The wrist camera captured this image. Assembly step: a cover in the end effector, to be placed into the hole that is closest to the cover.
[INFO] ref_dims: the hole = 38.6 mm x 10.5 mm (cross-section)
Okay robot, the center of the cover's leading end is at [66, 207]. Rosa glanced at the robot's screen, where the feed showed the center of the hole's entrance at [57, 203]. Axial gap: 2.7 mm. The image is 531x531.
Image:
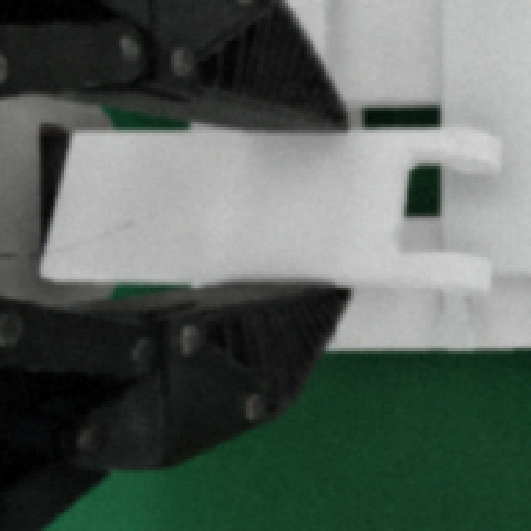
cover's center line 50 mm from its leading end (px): [257, 208]
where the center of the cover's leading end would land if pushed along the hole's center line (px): [56, 206]
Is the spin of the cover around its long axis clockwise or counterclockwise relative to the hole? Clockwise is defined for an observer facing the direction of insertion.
clockwise
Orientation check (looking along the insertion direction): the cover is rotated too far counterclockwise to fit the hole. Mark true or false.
False
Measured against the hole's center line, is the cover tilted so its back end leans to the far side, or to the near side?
near side
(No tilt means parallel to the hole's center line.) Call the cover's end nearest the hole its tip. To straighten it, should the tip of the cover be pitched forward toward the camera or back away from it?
The tip should be pitched forward toward the camera.
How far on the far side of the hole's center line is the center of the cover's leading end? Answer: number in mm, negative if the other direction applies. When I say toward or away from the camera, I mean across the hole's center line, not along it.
-0.2
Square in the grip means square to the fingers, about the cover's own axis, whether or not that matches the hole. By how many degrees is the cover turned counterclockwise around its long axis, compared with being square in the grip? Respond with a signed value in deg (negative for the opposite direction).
-19.6
